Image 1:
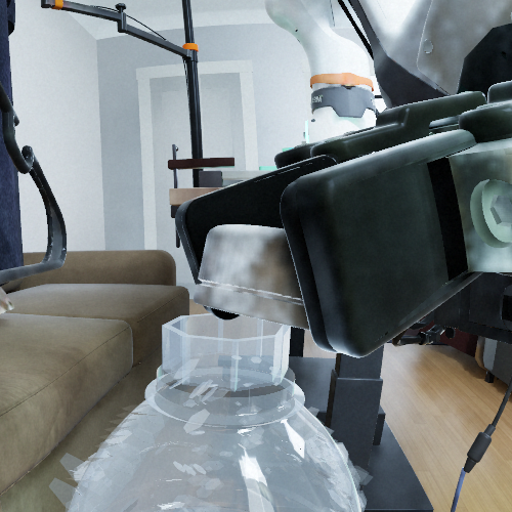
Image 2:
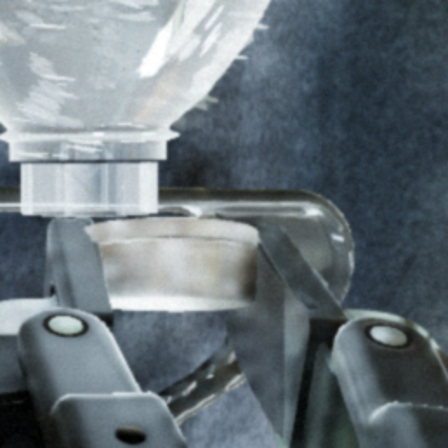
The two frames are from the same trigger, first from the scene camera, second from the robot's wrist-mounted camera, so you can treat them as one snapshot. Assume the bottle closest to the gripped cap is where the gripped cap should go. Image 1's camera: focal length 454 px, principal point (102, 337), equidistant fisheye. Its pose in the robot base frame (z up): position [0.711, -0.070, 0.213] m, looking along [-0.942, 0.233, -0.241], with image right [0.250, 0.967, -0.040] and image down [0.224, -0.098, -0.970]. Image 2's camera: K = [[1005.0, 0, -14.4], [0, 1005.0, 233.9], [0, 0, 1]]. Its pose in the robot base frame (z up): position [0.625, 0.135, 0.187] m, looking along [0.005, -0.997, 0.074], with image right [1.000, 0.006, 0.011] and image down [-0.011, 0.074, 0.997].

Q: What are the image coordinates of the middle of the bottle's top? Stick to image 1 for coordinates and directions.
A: (227, 325)
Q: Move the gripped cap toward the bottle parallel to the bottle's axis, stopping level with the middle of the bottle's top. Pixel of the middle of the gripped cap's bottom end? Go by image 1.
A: (281, 340)
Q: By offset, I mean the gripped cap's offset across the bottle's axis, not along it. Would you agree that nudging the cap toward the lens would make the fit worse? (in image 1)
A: Yes
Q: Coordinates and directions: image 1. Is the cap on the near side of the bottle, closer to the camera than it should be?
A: Yes
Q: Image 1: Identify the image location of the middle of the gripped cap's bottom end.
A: (282, 320)
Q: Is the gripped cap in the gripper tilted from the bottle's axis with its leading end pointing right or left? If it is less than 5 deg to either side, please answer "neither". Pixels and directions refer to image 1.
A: Left
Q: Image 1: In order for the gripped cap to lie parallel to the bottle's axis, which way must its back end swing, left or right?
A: Left
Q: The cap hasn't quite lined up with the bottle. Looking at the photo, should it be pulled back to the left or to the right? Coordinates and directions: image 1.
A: It should be pulled back to the left.
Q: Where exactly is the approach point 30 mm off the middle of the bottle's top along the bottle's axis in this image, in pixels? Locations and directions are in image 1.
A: (225, 152)
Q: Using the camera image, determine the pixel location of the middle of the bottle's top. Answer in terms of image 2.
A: (87, 212)
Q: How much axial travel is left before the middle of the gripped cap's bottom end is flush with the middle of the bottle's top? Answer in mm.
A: 3.1 mm
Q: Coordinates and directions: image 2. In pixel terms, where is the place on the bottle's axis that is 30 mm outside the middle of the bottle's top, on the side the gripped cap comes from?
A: (88, 391)
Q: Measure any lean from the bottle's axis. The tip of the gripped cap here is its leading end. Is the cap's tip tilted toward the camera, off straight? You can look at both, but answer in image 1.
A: Yes.
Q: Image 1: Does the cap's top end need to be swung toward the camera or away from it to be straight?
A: The top end needs to be swung toward the camera.
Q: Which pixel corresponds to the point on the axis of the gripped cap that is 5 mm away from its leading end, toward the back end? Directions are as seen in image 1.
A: (288, 288)
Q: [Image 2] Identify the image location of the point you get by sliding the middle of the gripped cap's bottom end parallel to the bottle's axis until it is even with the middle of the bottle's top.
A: (167, 212)
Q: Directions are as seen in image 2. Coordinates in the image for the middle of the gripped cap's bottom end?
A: (167, 231)
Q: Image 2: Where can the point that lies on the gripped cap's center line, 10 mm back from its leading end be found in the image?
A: (167, 292)
